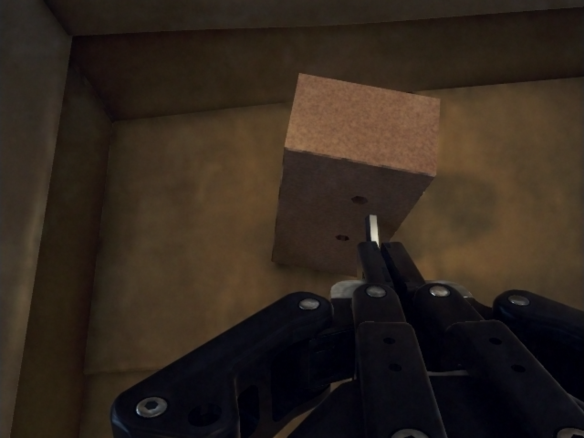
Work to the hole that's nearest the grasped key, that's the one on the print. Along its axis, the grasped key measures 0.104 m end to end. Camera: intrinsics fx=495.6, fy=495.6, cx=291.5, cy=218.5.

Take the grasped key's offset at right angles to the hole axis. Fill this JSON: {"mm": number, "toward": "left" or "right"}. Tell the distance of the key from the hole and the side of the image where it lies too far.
{"mm": 5, "toward": "right"}
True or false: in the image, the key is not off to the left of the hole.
True
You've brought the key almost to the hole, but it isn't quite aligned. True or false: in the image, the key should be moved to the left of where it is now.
True
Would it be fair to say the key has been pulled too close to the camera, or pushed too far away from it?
pushed
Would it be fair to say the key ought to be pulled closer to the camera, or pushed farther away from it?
pulled
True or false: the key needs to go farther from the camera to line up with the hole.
False
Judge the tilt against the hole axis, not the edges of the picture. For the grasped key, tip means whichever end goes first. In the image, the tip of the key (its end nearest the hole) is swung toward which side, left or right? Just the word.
left
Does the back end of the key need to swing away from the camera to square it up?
Yes
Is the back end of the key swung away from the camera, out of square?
No
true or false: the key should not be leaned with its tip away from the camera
true
